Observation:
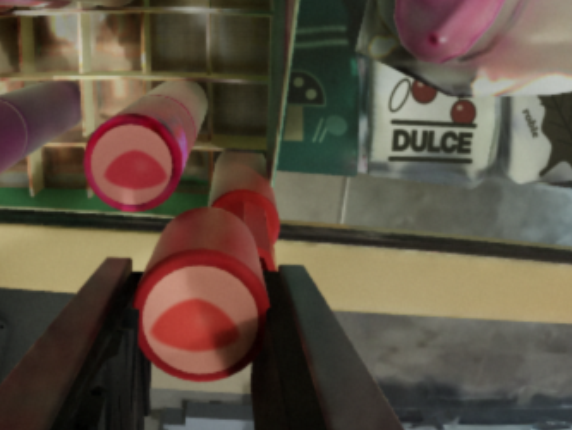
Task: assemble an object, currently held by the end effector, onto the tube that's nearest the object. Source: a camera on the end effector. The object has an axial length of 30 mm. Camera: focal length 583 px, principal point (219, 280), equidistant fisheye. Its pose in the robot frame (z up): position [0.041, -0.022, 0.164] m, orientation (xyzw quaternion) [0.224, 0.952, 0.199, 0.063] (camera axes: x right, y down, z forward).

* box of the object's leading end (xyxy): [156, 206, 257, 304]
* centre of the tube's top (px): (243, 275)
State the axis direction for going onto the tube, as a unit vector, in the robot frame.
[0.00, 0.00, -1.00]
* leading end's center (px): (206, 256)
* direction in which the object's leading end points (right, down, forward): [0.00, -0.30, 0.96]
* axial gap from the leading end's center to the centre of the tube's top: 6.5 mm
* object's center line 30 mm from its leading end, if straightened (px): (194, 347)
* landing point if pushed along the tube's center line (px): (208, 242)
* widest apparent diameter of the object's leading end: 101 px
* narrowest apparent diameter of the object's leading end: 97 px
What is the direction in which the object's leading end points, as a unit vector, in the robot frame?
[0.08, 0.09, -0.99]
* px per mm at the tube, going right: 5.5
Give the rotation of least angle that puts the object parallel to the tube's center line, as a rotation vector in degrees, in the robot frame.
[-5, 4, 0]
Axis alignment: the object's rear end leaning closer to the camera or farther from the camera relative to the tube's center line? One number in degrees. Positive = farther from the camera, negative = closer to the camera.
-7
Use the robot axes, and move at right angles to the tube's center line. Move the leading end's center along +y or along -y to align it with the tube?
+y
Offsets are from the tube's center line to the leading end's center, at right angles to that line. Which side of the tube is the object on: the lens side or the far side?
the lens side
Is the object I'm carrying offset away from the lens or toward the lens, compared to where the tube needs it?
It's offset toward the lens.
